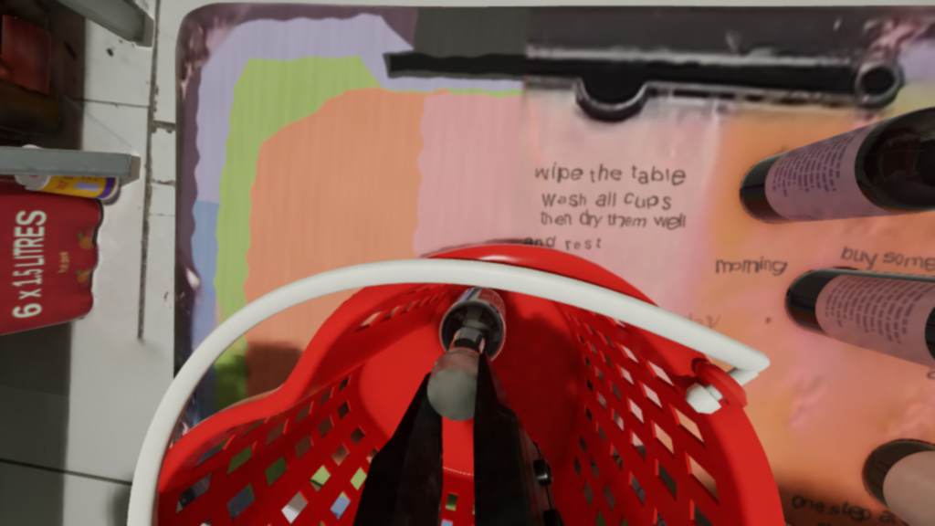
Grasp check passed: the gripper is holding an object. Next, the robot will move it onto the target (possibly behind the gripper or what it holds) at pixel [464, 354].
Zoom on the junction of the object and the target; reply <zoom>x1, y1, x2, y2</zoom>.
<zoom>420, 330, 520, 430</zoom>
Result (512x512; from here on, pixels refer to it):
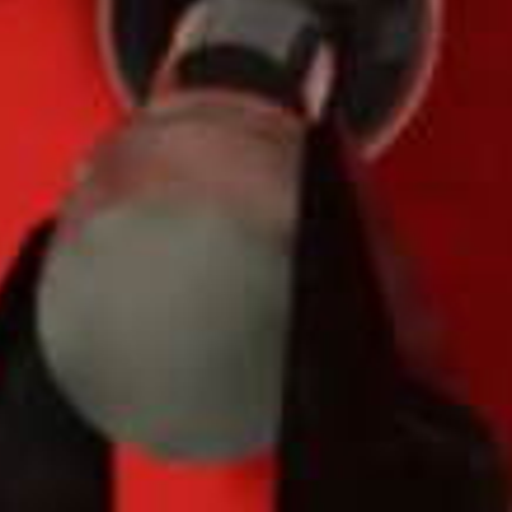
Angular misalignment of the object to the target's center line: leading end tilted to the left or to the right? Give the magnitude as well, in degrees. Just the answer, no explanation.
right, 0.5°
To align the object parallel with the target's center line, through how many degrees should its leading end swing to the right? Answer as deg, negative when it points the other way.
-0.5
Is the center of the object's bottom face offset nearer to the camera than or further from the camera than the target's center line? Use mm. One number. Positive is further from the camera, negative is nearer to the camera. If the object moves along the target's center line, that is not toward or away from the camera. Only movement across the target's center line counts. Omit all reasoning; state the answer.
2
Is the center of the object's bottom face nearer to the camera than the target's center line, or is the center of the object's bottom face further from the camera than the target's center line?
further
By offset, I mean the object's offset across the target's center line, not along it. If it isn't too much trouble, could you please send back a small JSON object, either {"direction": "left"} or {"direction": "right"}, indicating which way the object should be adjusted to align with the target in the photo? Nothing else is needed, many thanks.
{"direction": "left"}
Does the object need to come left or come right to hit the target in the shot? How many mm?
Left, 2 mm
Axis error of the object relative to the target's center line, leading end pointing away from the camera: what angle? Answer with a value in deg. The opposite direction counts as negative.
-6.1
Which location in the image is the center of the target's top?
[228, 124]
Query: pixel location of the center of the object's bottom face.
[222, 212]
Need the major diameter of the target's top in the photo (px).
171 px
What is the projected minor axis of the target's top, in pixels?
159 px
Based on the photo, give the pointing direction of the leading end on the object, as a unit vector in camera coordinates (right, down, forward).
[0.17, -0.17, 0.97]
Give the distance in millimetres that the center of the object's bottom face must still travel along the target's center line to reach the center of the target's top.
11 mm
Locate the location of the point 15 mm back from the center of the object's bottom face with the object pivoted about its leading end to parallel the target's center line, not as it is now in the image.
[189, 313]
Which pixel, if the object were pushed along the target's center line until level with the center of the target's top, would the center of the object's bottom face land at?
[240, 155]
